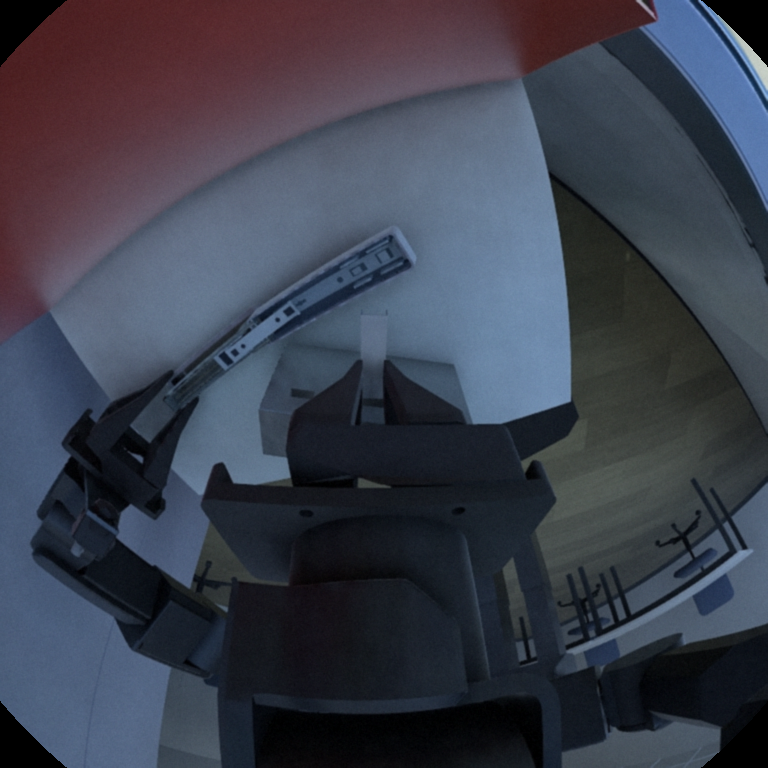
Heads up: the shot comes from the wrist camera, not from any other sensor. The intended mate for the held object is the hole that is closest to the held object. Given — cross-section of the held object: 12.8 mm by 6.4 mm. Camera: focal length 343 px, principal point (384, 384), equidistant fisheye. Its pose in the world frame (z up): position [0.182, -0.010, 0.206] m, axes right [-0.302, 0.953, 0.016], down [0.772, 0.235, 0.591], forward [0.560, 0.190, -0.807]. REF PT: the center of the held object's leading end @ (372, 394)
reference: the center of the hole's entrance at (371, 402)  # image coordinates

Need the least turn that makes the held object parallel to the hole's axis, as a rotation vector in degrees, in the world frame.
[0, 0, -7]
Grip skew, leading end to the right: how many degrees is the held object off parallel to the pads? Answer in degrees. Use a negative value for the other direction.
+0.3
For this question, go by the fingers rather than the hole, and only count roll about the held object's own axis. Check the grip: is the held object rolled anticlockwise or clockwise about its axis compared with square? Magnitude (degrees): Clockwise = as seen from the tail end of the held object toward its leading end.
clockwise, 1.5°
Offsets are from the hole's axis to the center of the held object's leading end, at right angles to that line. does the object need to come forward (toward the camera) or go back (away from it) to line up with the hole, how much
forward, 2 mm
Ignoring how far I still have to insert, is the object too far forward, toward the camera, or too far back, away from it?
It's too far back.
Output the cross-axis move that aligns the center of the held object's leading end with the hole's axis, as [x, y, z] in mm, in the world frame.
[0.0, 0.1, 1.8]
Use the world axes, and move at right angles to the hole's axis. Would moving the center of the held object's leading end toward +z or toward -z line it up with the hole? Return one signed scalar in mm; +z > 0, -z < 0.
+2
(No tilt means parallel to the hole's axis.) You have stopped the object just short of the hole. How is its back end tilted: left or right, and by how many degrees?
Left, 7.3°
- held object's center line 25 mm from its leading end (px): (373, 357)
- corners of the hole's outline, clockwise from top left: (359, 396), (383, 399), (383, 407), (359, 405)
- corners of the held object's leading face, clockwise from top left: (361, 391), (383, 391), (383, 398), (361, 398)
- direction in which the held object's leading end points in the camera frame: [-0.04, 0.80, 0.59]
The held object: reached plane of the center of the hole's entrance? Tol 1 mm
no
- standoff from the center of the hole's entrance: 4 mm
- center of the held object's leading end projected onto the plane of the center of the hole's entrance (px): (371, 400)
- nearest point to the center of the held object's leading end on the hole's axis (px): (372, 397)
